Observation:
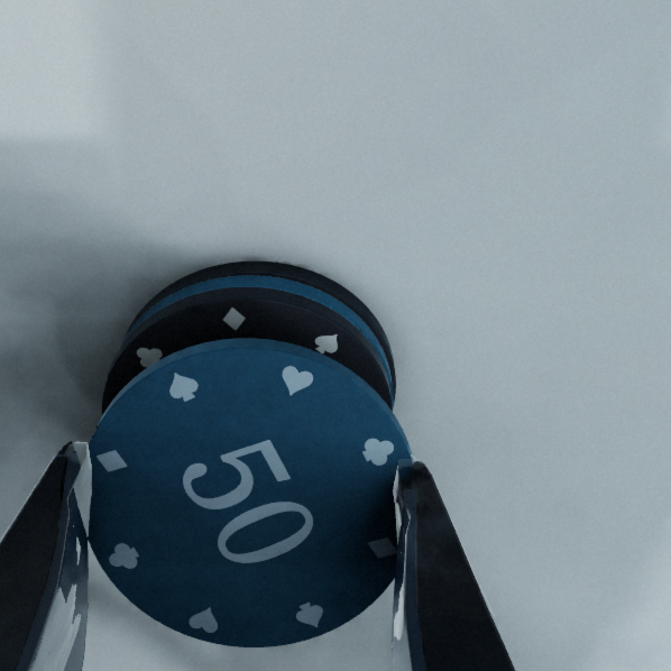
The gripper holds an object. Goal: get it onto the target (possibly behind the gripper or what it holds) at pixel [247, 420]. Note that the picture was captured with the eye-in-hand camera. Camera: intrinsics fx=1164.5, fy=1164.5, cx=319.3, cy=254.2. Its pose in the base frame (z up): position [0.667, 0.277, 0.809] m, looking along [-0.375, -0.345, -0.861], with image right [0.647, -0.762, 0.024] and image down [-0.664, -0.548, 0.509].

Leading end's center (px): [250, 491]
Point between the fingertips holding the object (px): [249, 488]
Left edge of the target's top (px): [100, 415]
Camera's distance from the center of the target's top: 15.6 cm
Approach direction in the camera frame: [-0.02, -0.51, 0.86]
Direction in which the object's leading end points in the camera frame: [0.02, -0.31, 0.95]
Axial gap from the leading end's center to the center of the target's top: 19.6 mm
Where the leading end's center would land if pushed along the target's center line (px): [254, 388]

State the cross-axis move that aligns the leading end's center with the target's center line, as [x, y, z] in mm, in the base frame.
[-4.7, -2.6, 0.0]

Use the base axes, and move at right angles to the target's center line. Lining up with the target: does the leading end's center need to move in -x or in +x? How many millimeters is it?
-x, 4.7 mm

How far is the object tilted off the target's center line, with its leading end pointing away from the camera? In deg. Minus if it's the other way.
12

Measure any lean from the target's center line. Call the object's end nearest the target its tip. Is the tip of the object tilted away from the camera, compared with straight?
Yes

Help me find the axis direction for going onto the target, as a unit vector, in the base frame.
[0.00, 0.00, -1.00]

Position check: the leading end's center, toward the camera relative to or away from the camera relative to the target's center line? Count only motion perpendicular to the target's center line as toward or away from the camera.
Toward

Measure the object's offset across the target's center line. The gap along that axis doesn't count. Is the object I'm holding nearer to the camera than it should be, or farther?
It's nearer than it should be.

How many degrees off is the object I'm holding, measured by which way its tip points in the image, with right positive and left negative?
3°

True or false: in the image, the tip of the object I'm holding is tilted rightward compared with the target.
True

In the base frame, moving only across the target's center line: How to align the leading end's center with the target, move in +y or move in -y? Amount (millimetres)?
-y, 2.6 mm
